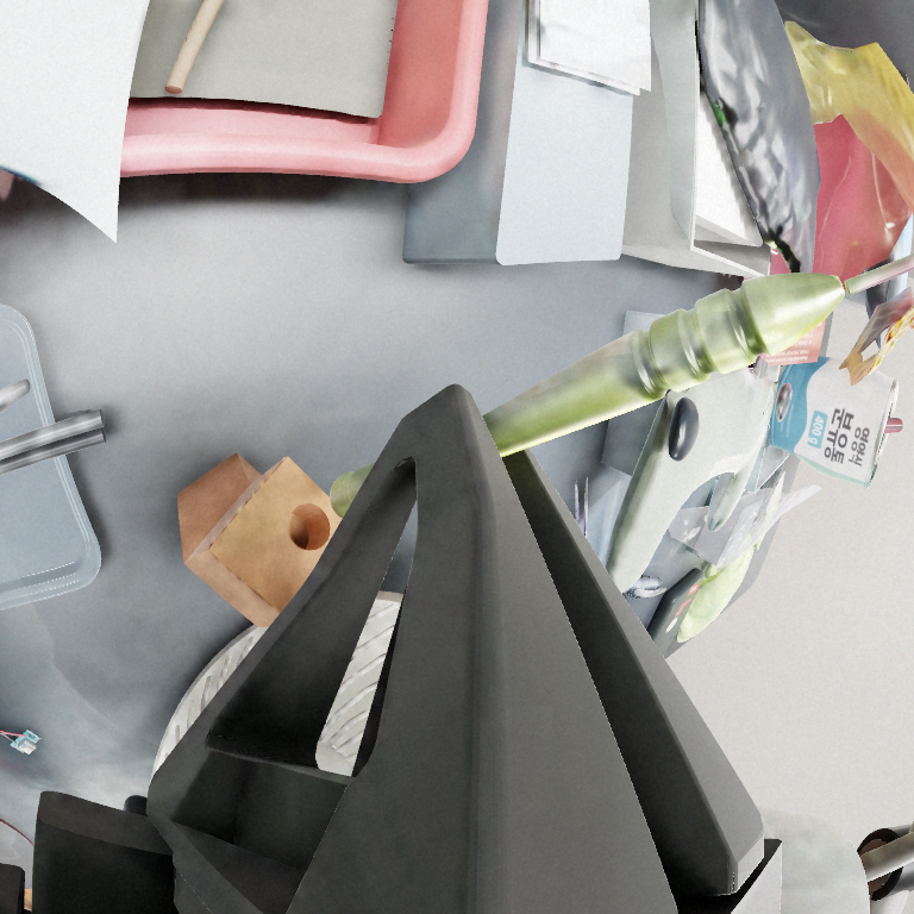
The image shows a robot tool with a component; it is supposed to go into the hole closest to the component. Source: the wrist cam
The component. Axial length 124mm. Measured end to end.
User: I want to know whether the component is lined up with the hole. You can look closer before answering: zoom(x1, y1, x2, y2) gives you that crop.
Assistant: zoom(260, 440, 390, 570)
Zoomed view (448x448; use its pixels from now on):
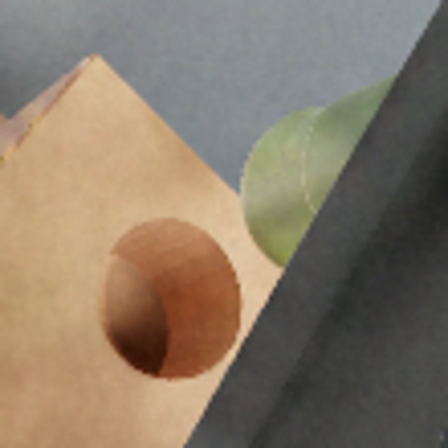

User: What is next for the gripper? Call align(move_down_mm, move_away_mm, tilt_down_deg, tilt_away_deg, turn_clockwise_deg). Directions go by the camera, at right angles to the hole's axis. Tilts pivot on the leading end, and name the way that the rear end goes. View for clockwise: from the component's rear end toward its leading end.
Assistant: align(2.3, -4.0, 0, -1, 0)
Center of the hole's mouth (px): [169, 298]
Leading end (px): [301, 202]
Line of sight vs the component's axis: 34.1°
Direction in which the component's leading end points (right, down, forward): [-0.69, 0.29, 0.66]
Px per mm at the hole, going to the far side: 12.2
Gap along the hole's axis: 15.0 mm
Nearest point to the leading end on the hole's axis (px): [268, 256]
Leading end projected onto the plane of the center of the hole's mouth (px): [200, 249]
